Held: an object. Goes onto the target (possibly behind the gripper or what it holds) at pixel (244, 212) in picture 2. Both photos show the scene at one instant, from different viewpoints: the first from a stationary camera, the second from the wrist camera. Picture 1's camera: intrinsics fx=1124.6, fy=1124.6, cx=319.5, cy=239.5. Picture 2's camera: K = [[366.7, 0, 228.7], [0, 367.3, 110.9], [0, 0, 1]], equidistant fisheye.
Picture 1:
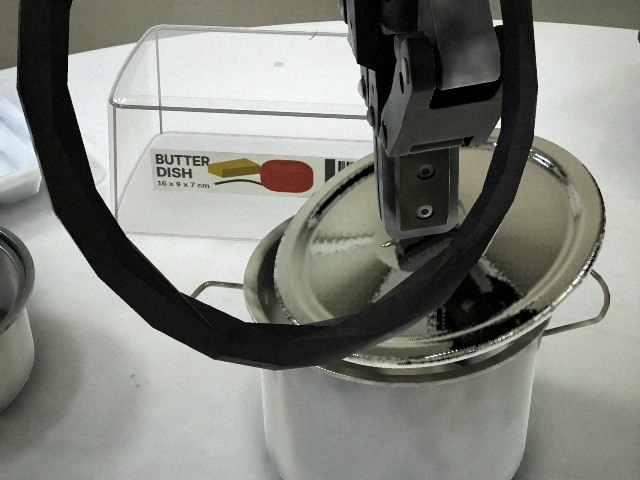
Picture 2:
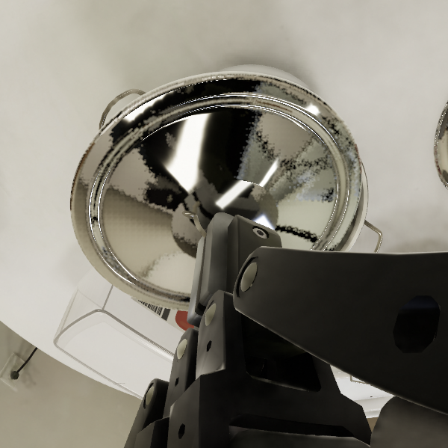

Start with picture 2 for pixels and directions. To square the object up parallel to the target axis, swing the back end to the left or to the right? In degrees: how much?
17° left
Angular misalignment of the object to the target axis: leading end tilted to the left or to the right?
left
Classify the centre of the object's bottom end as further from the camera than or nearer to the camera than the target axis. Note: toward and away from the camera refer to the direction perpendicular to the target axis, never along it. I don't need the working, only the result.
nearer
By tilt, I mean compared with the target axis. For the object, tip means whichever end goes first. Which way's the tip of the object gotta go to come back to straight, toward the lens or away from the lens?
Away
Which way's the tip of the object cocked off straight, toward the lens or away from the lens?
Toward
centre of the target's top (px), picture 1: [398, 276]
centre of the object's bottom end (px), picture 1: [434, 238]
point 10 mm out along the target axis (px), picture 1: [399, 250]
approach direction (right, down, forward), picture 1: [0.02, 0.81, 0.58]
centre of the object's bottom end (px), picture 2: [224, 217]
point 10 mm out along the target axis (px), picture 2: [242, 227]
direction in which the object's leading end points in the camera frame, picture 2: [-0.19, -0.39, 0.90]
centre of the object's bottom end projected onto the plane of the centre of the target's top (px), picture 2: [228, 191]
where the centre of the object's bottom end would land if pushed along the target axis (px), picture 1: [431, 283]
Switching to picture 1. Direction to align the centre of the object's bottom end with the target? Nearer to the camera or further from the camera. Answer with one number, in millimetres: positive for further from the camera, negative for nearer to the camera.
2.9
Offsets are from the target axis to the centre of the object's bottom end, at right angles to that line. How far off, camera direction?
2.9 mm too close to the camera.
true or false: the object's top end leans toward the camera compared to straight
true
